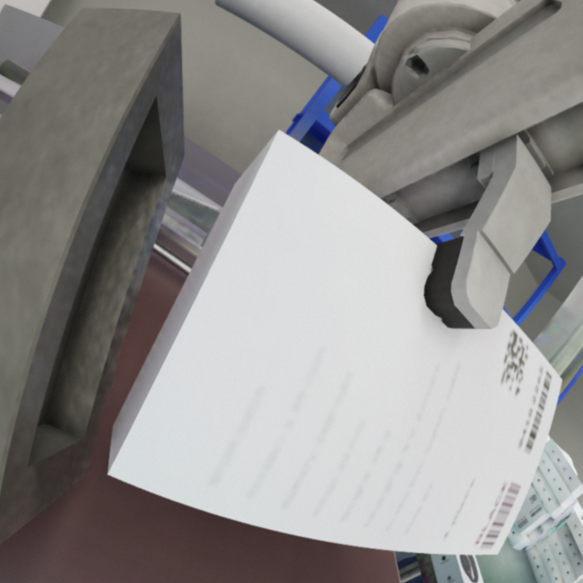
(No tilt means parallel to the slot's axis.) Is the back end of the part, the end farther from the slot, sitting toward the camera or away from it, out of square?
Away from it

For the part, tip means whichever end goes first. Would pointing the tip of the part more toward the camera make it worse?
Yes

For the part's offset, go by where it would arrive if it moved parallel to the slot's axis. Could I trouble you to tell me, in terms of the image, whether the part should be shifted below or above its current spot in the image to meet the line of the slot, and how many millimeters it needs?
Below, 2 mm

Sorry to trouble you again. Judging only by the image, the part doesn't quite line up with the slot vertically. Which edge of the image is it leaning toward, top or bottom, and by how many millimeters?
Top, 2 mm

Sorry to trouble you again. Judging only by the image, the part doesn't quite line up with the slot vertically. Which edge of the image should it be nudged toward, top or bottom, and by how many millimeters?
Bottom, 2 mm

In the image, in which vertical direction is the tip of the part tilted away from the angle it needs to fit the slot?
Up

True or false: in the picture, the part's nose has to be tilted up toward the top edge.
False

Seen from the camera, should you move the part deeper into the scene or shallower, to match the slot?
Shallower

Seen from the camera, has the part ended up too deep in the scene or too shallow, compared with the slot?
Too deep

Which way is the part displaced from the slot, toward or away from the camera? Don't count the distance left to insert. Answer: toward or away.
away
